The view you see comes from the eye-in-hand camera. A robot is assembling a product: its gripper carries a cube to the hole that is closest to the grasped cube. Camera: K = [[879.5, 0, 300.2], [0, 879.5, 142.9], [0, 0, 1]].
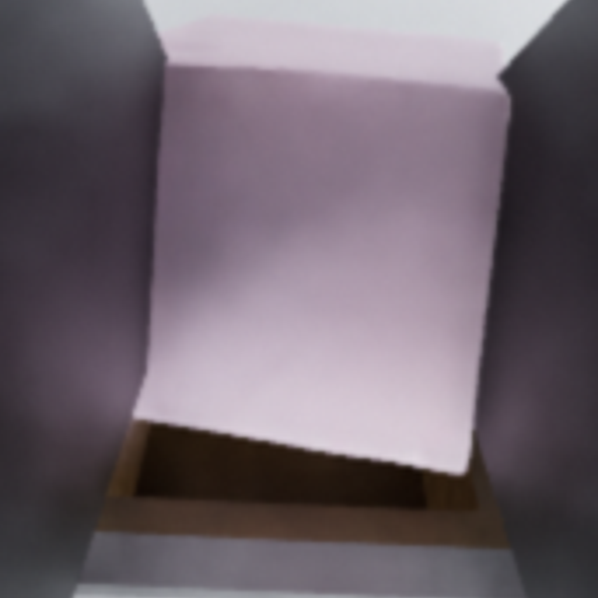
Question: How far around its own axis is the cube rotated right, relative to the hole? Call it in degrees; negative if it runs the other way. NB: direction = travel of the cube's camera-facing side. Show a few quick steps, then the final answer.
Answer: Across its leading end, its midline runs from [150, 334] to [469, 384]
Matched to the hole, that would run from [143, 348] to [466, 368]
So it's rolled about 11° left
Answer: -11
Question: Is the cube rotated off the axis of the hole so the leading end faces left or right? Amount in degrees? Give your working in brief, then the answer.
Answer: Leading end at [305, 358]
30 mm back along its center line: [327, 86]
If it were straight, that would be at [324, 98]
The difference has a component of 3.3 px right
At about 10.32 px/mm, that's 3.3 / 10.32 = 0.3 mm
Its tail end leans asin(0.3 / 30) = 1° that way, so its leading end points left
Answer: 1° left
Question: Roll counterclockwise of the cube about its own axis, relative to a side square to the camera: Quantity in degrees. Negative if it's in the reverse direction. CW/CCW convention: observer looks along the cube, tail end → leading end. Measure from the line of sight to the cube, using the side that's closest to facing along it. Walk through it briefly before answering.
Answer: Across its leading end, its midline runs from [150, 334] to [469, 384]
Square to the camera, that would run from [144, 344] to [467, 372]
So it's rolled about 8° clockwise
Answer: -8
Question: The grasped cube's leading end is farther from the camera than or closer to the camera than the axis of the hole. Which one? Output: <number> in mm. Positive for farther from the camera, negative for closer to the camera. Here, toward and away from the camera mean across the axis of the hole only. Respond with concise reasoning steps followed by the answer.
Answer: Leading end at [305, 358], hole at [290, 381]
Gap along the axis ≈ 3.5 mm
Pushed straight in, it lands at [303, 385]
Its miss has a component of 2.8 px closer to the camera
Scale that way ≈ 5.87 px/mm
Offset = 2.8 / 5.87 = 0.5 mm
Answer: -0.5
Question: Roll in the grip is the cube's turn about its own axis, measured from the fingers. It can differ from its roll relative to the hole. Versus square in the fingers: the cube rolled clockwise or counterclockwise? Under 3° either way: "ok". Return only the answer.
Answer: clockwise
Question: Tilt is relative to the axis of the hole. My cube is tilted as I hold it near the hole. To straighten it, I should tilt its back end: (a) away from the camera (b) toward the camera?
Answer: b
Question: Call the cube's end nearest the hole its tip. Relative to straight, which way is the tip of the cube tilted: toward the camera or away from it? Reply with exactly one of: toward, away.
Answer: toward
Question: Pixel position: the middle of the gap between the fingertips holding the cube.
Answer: [301, 180]
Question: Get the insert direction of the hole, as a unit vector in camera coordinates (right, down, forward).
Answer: [-0.06, 0.92, 0.39]
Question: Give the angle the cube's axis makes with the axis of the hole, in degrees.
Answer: 9
